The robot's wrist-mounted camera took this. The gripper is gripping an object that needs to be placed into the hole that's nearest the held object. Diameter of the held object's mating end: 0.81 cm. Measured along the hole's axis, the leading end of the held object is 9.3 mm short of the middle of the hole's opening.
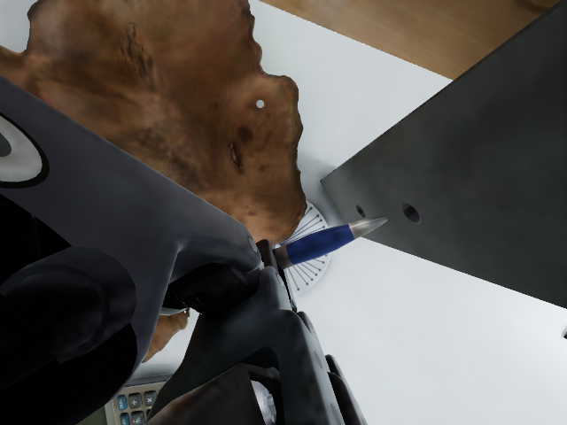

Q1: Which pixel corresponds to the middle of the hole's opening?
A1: [410, 213]
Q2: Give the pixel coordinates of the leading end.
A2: [386, 218]
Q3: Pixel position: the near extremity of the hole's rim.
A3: [415, 210]
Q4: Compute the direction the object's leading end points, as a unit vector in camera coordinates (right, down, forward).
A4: [0.87, -0.40, -0.29]
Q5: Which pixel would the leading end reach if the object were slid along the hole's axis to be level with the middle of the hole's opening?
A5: [405, 207]
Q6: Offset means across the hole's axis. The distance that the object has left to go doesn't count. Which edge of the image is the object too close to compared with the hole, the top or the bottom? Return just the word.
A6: top
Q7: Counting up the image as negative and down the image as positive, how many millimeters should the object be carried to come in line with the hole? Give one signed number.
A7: +3 mm
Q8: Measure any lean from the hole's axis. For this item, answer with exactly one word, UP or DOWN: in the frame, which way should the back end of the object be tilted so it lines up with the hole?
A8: DOWN
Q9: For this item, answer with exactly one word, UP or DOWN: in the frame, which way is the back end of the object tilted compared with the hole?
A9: UP
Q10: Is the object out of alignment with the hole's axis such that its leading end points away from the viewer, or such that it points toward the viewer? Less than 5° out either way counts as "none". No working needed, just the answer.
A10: toward
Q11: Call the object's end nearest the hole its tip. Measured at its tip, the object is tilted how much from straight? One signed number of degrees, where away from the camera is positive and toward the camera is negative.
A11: -15°
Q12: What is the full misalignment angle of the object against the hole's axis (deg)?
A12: 18
